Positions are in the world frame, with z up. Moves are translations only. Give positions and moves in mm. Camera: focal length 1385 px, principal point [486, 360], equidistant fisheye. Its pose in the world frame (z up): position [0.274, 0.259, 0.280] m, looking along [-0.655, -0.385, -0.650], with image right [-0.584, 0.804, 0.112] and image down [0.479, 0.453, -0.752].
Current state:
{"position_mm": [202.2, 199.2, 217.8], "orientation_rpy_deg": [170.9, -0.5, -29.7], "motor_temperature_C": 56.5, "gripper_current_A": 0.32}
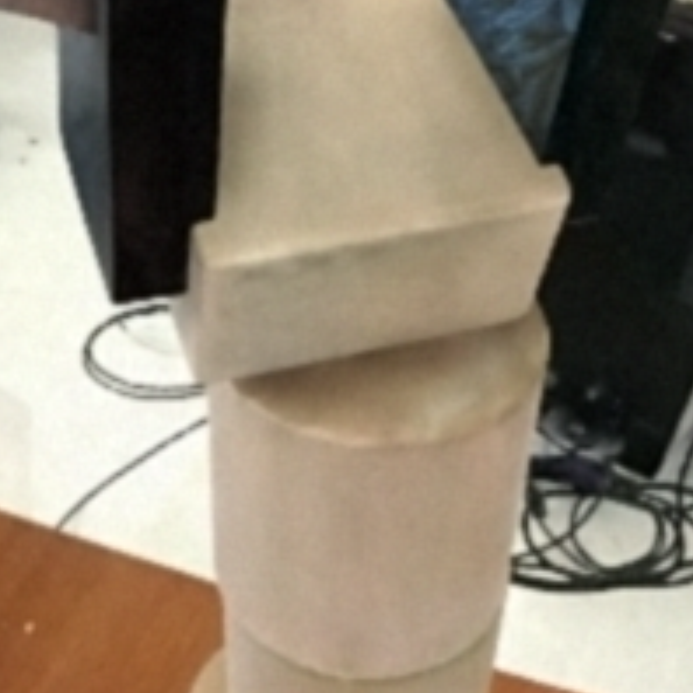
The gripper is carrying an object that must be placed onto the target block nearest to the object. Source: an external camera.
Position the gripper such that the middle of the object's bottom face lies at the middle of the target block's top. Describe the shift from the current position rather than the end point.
[2.1, 9.2, -4.6]
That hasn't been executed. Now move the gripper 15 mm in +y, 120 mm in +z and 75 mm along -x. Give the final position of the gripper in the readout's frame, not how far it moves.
[127.2, 214.2, 337.8]
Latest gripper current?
0.32 A
